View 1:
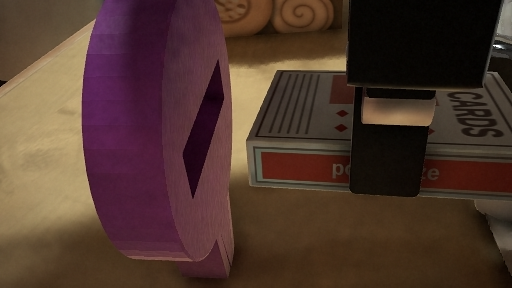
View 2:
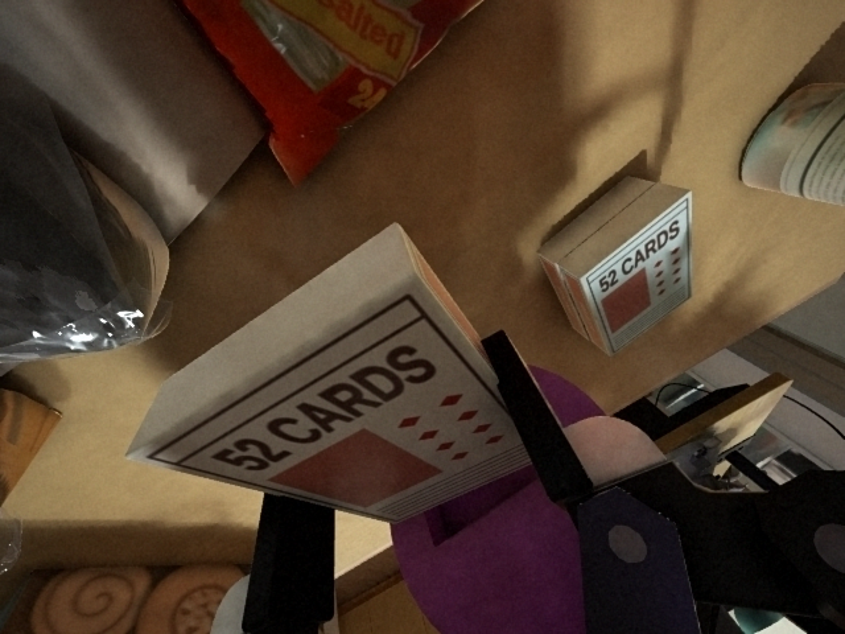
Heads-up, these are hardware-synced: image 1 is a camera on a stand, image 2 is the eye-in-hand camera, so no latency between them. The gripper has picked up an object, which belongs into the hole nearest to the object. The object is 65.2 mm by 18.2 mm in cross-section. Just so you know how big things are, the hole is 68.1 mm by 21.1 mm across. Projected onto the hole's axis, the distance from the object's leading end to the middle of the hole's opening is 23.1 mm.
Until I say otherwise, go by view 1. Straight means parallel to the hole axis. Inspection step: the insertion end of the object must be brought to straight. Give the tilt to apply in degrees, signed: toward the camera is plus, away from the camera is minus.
3.6°

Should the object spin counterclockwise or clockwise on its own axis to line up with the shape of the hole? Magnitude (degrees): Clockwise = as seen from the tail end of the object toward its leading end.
8.1° counterclockwise

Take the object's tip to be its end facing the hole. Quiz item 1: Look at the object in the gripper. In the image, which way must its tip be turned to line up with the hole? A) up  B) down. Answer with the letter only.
B

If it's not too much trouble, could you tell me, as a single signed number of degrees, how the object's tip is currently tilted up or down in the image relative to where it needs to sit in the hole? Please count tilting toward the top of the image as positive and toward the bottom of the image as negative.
+2.2°

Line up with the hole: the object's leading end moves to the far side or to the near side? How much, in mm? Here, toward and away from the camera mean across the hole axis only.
0.2 mm to the far side
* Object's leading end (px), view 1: (264, 120)
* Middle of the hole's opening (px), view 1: (207, 121)
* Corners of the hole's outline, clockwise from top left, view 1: (218, 57), (224, 98), (192, 200), (182, 154)
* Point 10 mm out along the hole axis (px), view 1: (231, 121)
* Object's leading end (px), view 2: (462, 466)
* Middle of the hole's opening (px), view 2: (487, 478)
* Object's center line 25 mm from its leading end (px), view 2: (429, 446)
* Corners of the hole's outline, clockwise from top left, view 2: (418, 496), (538, 411), (572, 455), (434, 548)
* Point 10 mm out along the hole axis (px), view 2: (477, 473)
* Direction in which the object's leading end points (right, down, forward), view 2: [0.50, 0.58, 0.65]
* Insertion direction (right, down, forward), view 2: [0.56, 0.53, 0.63]
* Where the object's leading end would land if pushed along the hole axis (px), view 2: (488, 478)
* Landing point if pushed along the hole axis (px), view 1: (206, 121)

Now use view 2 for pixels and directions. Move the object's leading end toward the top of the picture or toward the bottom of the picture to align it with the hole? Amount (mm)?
0.0 mm

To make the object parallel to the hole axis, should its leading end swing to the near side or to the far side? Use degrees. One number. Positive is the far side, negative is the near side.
-2.8
